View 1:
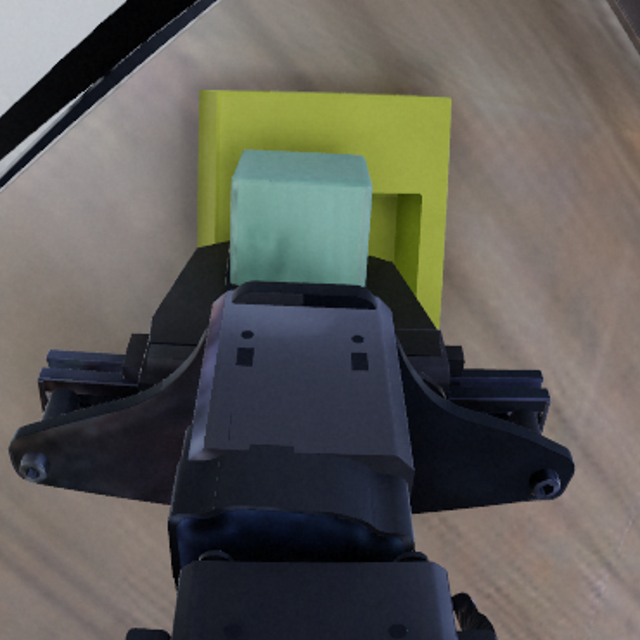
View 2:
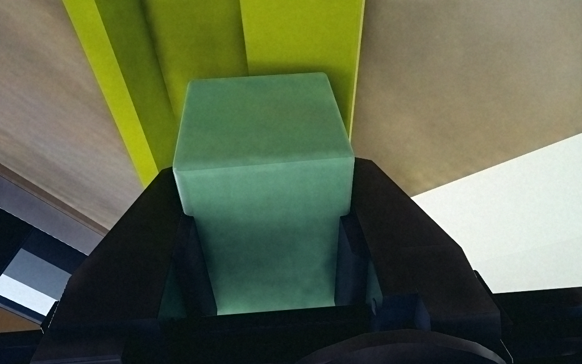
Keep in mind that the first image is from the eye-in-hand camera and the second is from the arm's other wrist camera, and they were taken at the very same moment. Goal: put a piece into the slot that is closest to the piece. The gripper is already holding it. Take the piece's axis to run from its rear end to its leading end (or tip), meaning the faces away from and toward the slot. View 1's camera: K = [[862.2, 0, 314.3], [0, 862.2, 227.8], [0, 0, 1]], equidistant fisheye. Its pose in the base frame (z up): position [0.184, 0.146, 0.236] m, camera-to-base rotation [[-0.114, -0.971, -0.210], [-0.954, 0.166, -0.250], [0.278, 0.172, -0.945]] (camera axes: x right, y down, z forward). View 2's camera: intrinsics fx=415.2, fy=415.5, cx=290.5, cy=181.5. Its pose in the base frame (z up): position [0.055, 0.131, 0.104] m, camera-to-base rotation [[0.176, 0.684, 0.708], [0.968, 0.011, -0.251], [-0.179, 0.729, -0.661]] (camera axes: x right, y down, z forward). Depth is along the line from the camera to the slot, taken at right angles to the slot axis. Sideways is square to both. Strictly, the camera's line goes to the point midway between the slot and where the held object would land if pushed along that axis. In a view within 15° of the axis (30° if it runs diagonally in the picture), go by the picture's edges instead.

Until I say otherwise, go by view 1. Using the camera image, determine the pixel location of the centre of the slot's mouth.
(360,313)
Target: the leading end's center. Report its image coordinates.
(298,273)
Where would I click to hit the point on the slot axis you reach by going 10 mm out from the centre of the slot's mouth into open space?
(373,323)
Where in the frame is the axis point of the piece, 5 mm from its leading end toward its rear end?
(298,280)
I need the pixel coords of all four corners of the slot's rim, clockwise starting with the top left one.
(306,193), (422,192), (409,419), (299,429)
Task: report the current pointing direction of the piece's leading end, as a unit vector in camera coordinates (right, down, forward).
[-0.01, -0.29, 0.96]
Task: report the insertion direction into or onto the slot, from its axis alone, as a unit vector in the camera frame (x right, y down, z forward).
[-0.28, -0.17, 0.95]
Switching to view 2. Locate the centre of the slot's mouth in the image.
(193,113)
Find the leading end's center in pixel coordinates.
(266,186)
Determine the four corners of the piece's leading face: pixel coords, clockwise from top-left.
(186,77), (327,69), (321,259), (224,267)
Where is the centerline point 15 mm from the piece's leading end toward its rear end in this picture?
(269,230)
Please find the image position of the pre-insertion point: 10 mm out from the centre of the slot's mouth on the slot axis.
(179,139)
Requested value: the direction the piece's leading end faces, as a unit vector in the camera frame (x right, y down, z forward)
[-0.08, -0.65, 0.76]
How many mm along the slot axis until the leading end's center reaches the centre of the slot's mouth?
10 mm
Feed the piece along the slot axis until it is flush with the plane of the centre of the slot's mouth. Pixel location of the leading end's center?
(274,160)
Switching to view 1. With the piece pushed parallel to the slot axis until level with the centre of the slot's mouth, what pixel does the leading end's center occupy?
(288,265)
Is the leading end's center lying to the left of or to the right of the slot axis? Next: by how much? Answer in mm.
20 mm left
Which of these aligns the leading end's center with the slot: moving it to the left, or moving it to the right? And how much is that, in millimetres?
20 mm right
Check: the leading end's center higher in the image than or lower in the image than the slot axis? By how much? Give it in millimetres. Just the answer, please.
14 mm higher
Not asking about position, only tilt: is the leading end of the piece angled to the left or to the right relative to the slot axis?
right
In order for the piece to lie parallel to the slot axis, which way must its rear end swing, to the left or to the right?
right
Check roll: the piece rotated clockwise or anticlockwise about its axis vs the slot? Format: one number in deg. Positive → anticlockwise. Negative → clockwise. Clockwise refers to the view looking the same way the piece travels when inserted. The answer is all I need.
0
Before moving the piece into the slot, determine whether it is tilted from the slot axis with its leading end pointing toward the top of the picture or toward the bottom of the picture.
up
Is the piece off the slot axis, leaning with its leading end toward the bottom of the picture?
no
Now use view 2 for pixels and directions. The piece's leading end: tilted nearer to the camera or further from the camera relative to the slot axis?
further
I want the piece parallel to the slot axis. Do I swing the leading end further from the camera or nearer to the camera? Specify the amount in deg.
13° nearer
